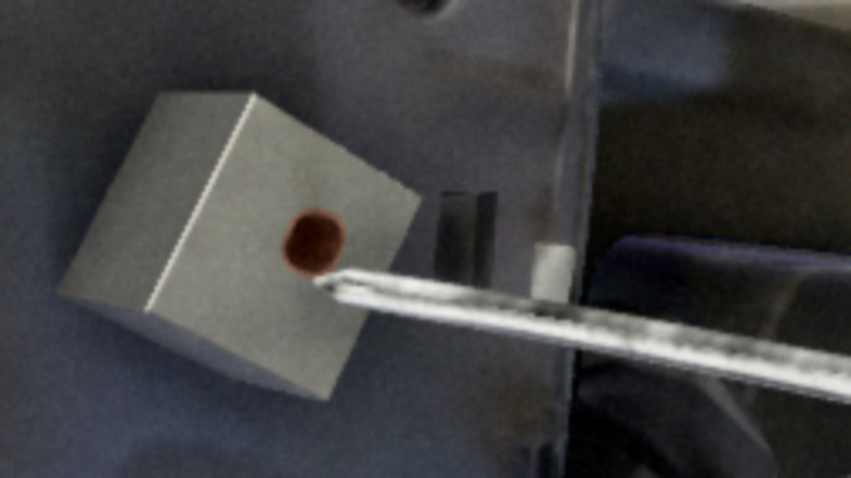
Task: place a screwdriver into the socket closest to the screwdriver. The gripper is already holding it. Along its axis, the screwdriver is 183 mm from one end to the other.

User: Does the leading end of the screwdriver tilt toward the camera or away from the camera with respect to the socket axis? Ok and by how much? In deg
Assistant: Toward, 14°

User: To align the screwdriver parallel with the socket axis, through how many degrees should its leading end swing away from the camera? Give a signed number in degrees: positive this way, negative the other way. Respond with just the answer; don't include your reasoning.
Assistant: +14

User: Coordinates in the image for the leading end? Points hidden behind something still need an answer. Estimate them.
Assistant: [316, 280]

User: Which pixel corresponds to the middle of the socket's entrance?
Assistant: [314, 242]

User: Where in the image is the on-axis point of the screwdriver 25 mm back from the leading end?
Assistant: [474, 306]

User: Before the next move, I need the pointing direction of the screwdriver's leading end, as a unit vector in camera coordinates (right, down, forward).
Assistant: [-0.84, -0.13, 0.53]

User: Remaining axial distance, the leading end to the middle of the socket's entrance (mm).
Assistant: 2.9 mm

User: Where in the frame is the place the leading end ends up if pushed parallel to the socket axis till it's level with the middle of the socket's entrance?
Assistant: [303, 279]

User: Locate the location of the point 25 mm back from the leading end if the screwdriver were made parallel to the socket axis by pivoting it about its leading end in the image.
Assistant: [433, 299]
